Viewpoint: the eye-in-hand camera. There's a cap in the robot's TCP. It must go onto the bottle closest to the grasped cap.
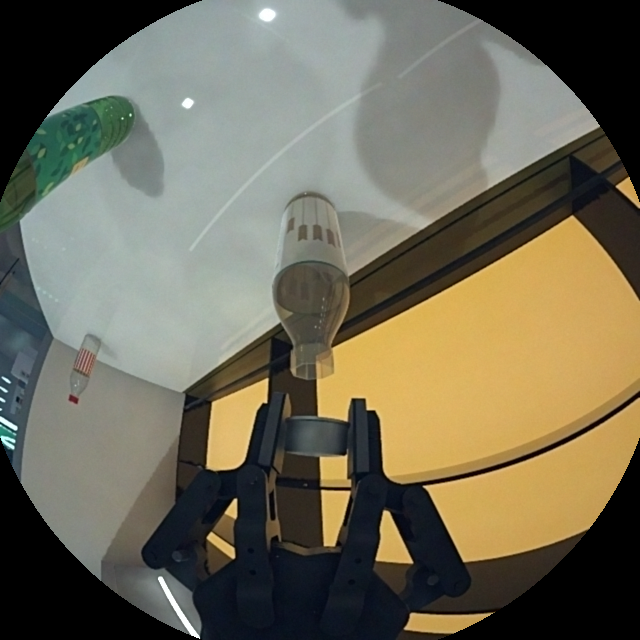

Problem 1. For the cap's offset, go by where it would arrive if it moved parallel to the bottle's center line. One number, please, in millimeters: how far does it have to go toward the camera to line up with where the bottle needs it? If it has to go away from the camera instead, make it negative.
-8.2 mm

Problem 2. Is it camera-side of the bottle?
Yes.

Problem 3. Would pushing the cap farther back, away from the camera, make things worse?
No

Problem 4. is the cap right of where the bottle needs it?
yes

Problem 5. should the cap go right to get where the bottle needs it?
no

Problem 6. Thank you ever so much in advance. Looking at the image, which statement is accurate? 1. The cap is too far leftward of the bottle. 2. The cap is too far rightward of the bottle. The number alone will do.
2

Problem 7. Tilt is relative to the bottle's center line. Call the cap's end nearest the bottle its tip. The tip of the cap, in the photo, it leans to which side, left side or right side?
right

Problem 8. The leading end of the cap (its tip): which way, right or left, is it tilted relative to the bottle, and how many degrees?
Right, 6.6°

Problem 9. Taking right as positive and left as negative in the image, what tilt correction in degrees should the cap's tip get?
-6.6°
